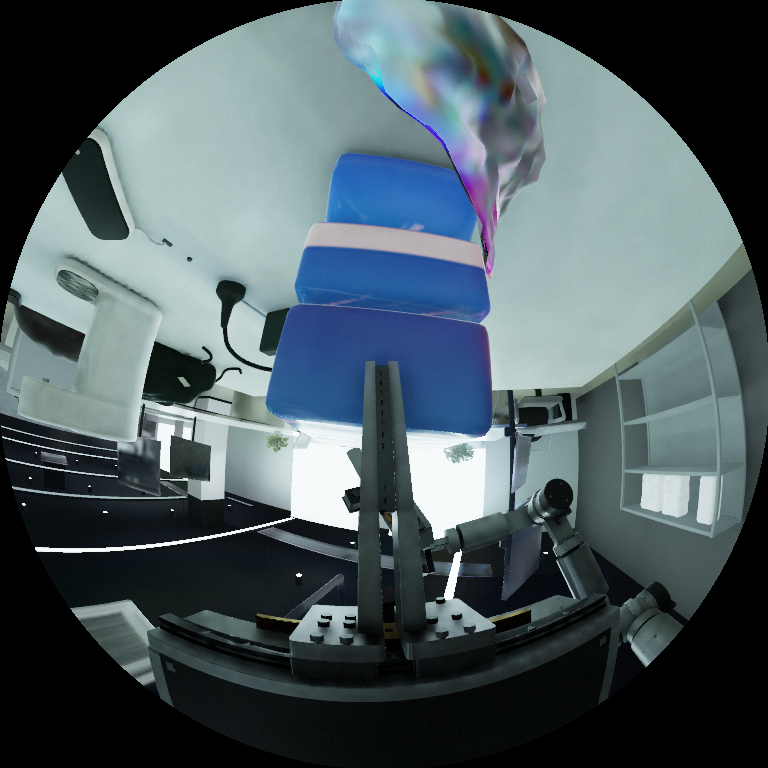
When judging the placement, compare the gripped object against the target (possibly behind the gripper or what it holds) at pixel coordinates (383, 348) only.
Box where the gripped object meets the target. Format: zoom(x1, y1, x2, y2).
zoom(240, 180, 580, 520)
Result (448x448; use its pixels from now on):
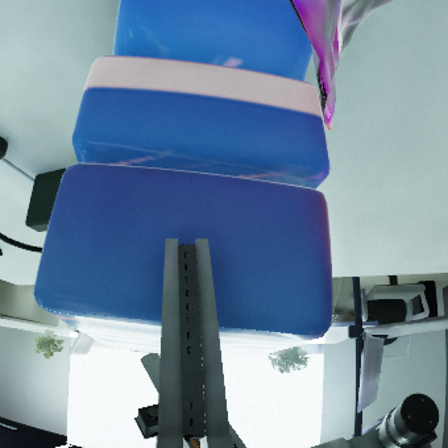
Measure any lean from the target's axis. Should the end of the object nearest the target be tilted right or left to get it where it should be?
left
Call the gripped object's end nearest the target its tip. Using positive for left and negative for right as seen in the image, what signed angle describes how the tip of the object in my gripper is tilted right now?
-3°
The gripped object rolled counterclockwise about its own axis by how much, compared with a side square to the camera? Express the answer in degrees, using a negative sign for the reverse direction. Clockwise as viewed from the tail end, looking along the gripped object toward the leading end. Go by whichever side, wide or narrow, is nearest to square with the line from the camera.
0
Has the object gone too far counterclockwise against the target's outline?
Yes
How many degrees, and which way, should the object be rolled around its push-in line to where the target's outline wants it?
4° clockwise.
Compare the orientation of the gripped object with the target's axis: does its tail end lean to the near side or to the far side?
near side
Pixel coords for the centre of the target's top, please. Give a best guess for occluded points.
[188, 222]
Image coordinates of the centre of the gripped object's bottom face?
[188, 240]
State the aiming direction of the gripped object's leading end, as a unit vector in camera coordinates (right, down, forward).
[0.09, -0.95, 0.31]
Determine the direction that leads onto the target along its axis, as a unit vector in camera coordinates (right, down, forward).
[0.04, -0.97, 0.25]
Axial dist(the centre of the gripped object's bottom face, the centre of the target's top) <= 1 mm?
no
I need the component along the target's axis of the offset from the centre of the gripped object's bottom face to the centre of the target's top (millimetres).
10.6
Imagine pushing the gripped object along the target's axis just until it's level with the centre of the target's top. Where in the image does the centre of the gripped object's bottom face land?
[189, 221]
